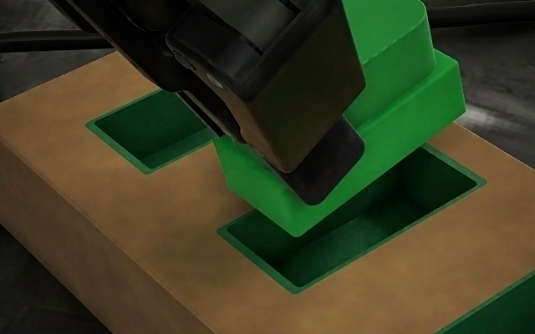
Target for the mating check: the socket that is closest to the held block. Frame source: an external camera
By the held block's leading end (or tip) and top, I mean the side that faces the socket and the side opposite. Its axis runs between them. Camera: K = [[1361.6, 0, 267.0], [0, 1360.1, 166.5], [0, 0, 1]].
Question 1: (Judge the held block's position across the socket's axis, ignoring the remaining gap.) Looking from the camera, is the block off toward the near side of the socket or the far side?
Far side
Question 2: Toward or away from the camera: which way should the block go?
Toward the camera
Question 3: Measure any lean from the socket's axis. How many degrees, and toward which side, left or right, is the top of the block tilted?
8.7 degrees, left
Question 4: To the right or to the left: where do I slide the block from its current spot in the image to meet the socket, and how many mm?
To the right, 1 mm
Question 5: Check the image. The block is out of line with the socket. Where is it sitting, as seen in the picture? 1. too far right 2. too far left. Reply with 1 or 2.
2
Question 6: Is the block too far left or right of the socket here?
left
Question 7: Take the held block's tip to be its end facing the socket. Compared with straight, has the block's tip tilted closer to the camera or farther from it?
Farther from the camera.
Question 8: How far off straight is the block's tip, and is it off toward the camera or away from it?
5.9°, away from the camera
